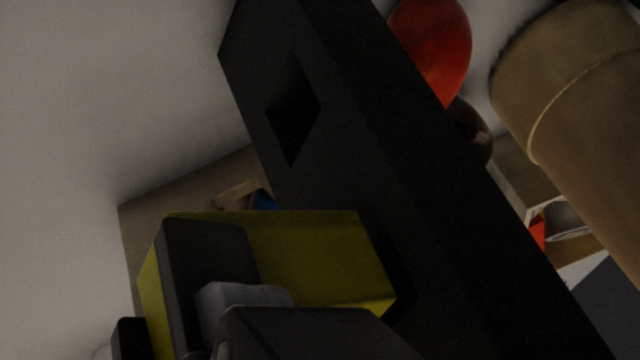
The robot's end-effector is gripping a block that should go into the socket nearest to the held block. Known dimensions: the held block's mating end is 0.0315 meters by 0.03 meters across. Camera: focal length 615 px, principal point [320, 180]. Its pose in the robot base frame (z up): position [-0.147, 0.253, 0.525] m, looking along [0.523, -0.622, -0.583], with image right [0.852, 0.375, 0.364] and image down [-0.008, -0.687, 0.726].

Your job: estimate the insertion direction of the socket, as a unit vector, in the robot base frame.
[1.00, 0.00, 0.00]
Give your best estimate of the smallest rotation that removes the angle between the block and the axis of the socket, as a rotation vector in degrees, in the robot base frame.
[0, -1, 3]
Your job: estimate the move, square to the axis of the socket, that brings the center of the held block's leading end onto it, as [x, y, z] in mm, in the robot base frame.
[0.0, 0.2, 0.4]
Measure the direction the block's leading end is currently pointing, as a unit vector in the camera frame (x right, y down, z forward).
[0.82, 0.01, 0.57]
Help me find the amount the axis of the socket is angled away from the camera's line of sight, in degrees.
54
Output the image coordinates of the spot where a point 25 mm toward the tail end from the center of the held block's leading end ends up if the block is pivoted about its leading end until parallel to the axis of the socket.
[280, 287]
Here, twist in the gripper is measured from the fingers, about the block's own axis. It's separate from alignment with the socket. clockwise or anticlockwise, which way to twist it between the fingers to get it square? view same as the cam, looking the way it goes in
anticlockwise
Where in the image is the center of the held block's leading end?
[353, 279]
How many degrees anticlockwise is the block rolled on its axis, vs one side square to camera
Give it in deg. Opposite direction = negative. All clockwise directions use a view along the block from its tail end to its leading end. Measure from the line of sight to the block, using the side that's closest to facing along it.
+29
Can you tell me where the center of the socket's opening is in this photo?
[372, 278]
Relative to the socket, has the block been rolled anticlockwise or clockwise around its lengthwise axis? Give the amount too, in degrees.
1° clockwise
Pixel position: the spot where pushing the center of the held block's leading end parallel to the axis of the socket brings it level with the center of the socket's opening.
[371, 277]
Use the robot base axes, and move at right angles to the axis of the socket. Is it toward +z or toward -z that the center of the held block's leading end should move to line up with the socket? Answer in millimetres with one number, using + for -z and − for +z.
-0.4
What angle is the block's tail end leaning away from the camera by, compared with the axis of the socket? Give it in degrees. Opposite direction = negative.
-3
